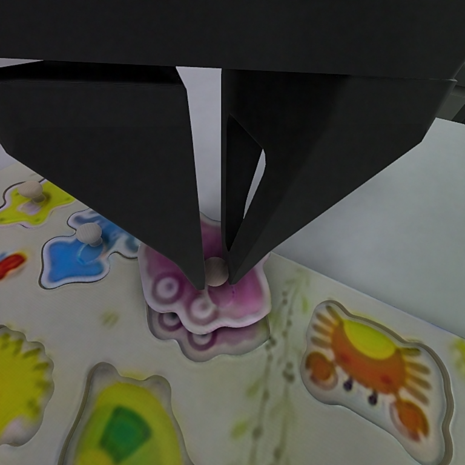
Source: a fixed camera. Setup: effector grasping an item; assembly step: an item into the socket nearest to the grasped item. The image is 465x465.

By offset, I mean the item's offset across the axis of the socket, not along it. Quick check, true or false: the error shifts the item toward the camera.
False

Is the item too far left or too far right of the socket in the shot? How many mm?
Right, 1.5 mm

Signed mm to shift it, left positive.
1.5 mm

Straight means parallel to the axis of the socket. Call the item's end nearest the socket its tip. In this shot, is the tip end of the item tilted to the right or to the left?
It's tilted to the left.

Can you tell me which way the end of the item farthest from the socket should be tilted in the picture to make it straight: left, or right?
Left

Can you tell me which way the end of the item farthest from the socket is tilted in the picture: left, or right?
Right

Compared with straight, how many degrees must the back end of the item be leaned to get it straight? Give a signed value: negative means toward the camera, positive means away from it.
+14°

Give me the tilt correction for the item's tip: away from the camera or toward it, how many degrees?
Toward the camera, 14°

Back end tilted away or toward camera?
toward
